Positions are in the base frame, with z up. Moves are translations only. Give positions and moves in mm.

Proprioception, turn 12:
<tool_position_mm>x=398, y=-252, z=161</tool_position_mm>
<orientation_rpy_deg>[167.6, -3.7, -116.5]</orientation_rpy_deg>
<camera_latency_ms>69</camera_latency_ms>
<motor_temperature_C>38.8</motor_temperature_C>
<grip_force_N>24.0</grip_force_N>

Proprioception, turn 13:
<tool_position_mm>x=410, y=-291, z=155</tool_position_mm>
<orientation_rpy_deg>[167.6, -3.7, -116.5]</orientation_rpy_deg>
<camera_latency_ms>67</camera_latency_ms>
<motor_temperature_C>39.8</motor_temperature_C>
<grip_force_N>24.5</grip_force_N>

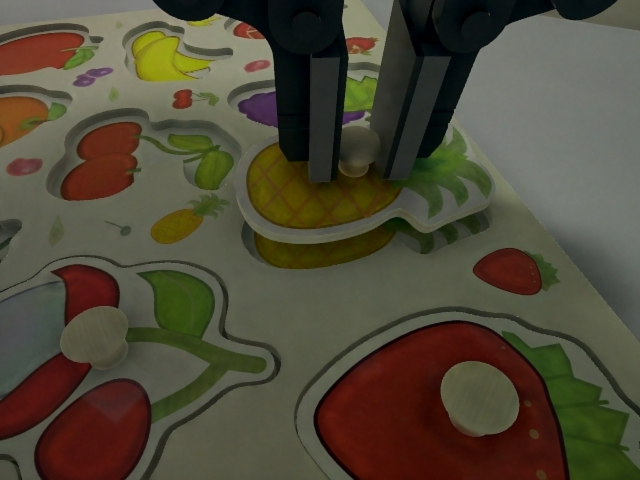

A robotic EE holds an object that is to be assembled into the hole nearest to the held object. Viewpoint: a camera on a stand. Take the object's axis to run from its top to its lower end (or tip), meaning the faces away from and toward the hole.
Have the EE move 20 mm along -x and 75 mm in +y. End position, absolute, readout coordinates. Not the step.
x=390, y=-216, z=155
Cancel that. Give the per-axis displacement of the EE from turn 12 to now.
x=12, y=-39, z=-6
